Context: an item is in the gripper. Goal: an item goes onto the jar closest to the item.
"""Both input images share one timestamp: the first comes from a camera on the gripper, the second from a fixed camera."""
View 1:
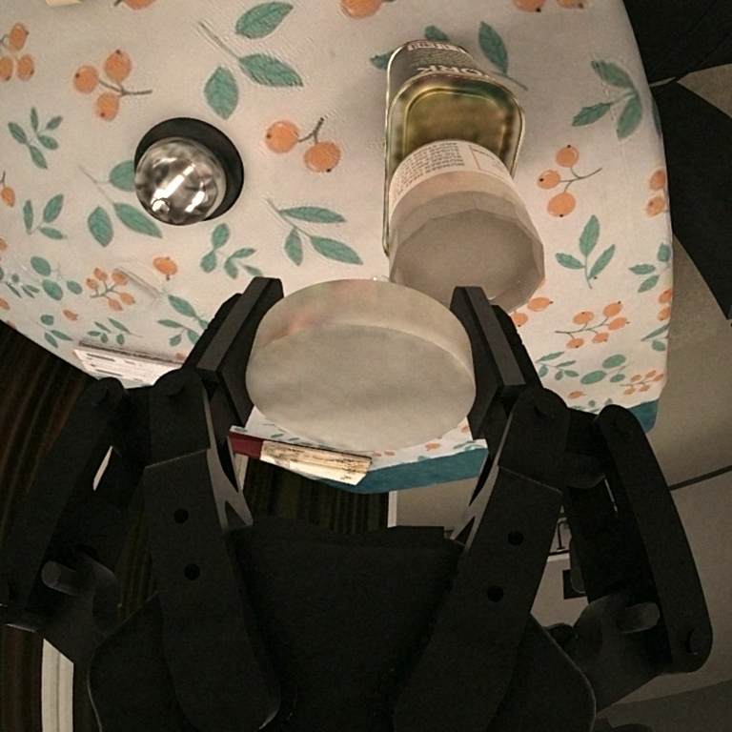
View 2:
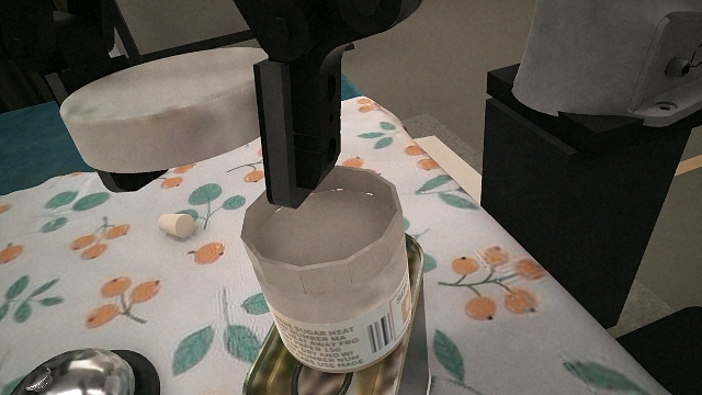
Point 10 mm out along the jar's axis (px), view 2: (313, 183)
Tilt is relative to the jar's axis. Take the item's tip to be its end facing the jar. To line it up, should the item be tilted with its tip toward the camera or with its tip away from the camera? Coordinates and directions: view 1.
Tilt it 4° with its tip toward the camera.
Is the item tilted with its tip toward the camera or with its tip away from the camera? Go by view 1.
It's tilted 4° with its tip away from the camera.
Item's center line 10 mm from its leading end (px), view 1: (359, 394)
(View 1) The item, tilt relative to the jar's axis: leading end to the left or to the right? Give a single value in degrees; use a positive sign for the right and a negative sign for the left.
0
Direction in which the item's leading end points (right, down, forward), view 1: [0.06, -0.80, 0.60]
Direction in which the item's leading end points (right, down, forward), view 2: [0.13, 0.83, 0.54]
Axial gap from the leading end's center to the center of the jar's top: 30.6 mm
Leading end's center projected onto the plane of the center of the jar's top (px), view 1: (367, 278)
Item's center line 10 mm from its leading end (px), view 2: (178, 87)
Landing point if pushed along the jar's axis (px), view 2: (227, 209)
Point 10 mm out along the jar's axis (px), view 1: (473, 300)
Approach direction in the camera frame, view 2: [0.14, 0.79, 0.60]
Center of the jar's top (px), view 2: (320, 210)
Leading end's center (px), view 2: (191, 122)
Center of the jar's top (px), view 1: (469, 276)
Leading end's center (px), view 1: (362, 361)
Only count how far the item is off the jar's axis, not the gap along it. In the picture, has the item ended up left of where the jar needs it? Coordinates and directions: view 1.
Yes
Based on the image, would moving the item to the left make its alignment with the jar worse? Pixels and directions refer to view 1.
Yes
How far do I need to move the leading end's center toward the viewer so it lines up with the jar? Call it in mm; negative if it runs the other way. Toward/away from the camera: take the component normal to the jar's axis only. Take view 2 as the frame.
15.7
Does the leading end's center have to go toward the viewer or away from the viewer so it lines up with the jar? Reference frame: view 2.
Toward
